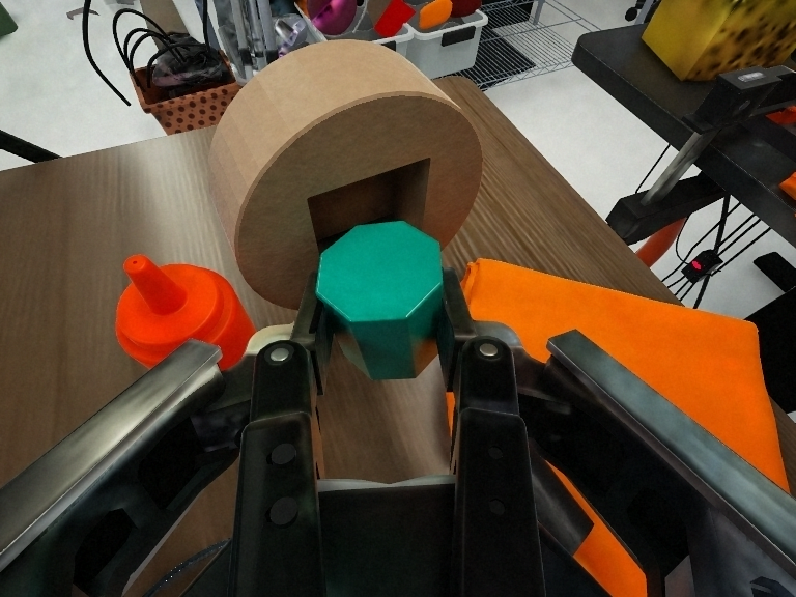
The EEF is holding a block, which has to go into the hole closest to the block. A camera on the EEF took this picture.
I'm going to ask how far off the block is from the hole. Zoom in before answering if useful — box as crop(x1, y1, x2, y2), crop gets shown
crop(240, 70, 620, 450)
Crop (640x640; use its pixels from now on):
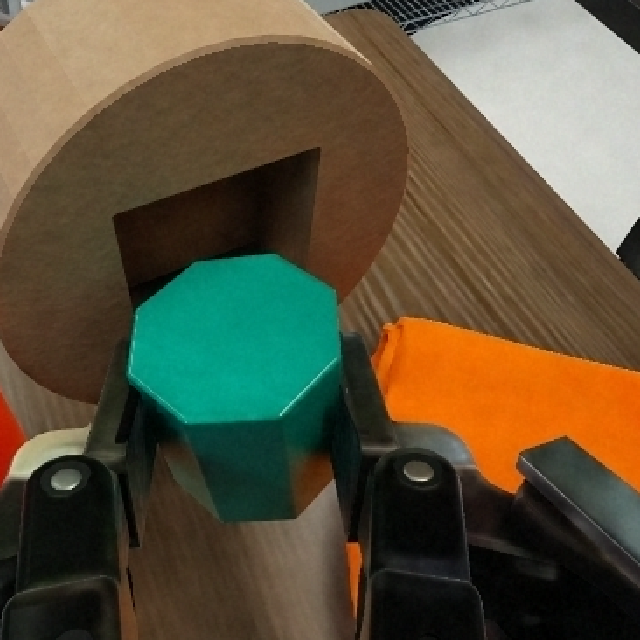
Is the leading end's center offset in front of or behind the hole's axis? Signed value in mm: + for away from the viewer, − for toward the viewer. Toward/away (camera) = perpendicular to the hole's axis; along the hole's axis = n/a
+11
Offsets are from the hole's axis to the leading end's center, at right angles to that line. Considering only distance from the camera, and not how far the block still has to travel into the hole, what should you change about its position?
Move it closer to the camera
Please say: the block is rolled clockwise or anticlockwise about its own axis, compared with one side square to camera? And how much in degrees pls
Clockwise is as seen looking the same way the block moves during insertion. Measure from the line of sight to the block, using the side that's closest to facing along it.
6° anticlockwise
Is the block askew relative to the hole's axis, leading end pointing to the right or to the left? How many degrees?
23° right
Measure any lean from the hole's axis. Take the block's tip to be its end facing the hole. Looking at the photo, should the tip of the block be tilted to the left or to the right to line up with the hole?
To the left.
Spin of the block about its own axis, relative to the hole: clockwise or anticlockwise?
anticlockwise
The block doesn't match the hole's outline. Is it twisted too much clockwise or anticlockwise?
anticlockwise
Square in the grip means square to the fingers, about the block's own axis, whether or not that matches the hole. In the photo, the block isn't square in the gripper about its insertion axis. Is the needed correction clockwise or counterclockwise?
Clockwise
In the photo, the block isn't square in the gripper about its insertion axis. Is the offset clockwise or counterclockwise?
Counterclockwise
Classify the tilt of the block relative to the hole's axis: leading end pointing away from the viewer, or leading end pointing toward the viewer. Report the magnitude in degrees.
13° away
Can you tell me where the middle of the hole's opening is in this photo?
[224, 265]
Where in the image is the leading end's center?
[247, 323]
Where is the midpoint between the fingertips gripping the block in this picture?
[242, 370]
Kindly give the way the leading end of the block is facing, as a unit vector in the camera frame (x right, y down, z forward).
[-0.04, -0.81, 0.58]
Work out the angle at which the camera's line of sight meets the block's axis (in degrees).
49
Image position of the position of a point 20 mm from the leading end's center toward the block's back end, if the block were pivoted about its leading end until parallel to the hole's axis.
[292, 392]
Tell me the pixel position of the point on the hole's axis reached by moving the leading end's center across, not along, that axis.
[242, 291]
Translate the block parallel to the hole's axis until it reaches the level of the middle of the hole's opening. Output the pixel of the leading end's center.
[230, 298]
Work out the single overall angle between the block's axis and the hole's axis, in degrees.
27
